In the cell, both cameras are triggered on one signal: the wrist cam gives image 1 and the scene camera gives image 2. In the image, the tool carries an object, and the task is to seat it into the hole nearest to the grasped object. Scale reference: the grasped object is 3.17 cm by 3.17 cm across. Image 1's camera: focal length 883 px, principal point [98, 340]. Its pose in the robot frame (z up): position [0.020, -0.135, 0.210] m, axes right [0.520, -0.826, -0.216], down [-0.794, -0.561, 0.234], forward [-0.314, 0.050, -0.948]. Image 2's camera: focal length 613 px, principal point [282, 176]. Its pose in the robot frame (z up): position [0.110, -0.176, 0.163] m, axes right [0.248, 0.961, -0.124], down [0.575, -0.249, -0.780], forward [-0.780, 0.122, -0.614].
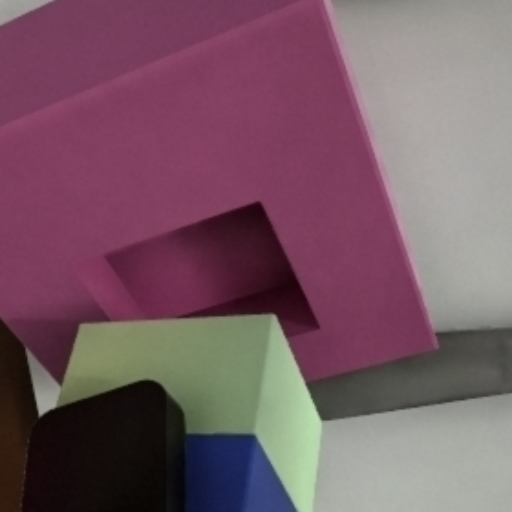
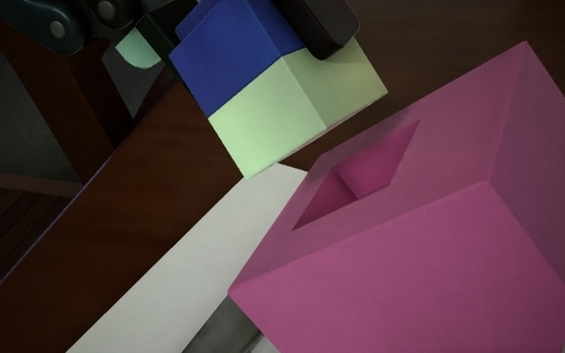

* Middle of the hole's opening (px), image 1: [199, 298]
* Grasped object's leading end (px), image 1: [204, 373]
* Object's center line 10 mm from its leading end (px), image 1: [194, 427]
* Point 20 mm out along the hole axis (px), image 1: [205, 392]
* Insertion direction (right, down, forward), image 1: [0.03, -0.77, 0.64]
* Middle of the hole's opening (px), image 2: [356, 174]
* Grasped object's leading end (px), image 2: [318, 136]
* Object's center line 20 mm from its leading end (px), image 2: [278, 72]
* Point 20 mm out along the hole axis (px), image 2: [310, 116]
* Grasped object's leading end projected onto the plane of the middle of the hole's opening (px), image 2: [349, 176]
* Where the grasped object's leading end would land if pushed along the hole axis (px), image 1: [200, 309]
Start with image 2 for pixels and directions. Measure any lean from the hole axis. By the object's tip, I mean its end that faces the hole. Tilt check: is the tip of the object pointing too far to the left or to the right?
left
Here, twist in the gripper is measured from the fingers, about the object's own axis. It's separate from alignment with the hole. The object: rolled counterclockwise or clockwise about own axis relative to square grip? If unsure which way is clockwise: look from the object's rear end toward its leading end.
Clockwise
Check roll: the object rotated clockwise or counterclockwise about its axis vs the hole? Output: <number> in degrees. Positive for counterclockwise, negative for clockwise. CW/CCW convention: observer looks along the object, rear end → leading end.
-4
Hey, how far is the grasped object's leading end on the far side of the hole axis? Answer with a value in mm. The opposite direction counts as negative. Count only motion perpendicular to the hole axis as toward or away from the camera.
2
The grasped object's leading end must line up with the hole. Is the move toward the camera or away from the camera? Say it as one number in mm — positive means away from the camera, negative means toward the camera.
-2
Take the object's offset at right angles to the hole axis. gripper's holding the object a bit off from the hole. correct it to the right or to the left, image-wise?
to the right
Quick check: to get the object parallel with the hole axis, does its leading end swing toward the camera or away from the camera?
Away
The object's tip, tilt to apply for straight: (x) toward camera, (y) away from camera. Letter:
y
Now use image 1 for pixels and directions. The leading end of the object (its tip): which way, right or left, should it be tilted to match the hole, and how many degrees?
Left, 12°
